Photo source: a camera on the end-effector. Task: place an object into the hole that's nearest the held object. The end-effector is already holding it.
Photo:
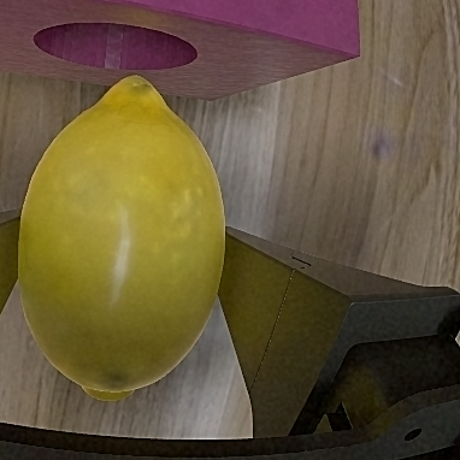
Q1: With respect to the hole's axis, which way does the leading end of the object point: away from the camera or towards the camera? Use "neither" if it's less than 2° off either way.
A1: towards

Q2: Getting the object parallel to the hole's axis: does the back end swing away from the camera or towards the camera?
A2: towards

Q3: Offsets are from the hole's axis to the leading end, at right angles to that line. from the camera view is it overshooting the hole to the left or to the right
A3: to the right

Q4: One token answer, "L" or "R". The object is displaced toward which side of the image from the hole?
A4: R

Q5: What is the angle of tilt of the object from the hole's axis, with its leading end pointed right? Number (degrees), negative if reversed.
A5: -1

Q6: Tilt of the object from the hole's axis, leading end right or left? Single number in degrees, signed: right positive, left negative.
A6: -1

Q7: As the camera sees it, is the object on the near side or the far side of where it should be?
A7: the far side

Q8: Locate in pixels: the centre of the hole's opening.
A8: (114, 50)

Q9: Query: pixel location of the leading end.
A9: (135, 75)

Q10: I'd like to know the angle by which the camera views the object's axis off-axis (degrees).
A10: 86°

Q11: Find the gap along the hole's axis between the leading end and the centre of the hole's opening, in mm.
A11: 5.8 mm

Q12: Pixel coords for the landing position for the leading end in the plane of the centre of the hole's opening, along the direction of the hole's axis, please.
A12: (137, 54)

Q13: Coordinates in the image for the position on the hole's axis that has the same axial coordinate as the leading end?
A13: (112, 70)

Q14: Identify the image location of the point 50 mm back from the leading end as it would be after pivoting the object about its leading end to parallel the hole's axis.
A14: (118, 259)
